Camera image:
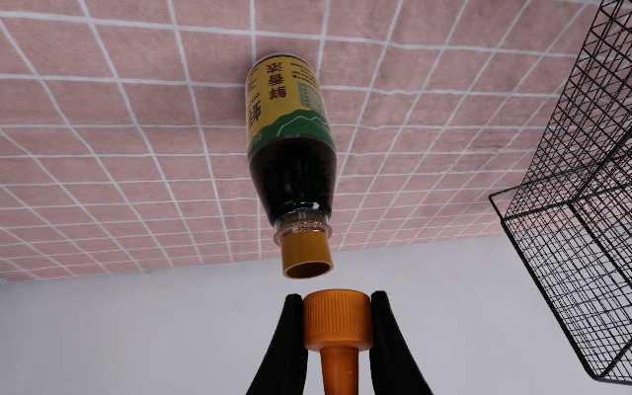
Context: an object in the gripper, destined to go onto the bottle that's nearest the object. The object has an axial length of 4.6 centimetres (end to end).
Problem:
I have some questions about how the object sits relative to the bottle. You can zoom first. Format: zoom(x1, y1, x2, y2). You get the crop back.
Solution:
zoom(210, 205, 400, 395)
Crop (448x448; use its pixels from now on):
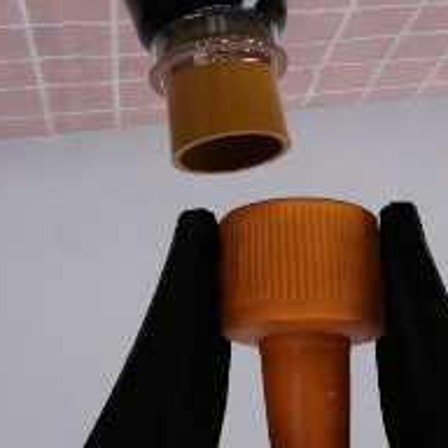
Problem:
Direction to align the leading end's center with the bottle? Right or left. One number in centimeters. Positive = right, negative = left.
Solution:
-1.09
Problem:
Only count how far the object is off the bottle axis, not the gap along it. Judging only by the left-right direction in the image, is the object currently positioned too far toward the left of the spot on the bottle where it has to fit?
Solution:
No
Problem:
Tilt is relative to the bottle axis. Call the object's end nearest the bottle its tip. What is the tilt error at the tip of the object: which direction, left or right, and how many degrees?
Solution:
Right, 8°
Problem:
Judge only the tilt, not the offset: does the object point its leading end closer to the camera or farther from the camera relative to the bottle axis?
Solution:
Farther
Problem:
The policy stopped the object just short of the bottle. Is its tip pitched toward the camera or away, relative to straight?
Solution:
Its tip is pitched away from the camera.
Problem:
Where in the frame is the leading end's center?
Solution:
(298, 224)
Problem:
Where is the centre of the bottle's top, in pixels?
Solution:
(231, 153)
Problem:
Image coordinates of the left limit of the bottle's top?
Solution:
(171, 164)
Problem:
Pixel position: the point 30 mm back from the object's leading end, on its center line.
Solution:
(305, 404)
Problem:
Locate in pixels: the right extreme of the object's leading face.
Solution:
(378, 222)
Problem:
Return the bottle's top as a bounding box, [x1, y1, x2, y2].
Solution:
[171, 130, 291, 174]
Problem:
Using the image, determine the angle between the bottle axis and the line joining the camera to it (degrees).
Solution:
71 degrees
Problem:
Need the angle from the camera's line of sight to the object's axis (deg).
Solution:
72 degrees
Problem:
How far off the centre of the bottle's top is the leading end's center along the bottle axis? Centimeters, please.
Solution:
1.61 cm
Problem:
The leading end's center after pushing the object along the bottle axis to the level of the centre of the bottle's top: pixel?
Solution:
(283, 146)
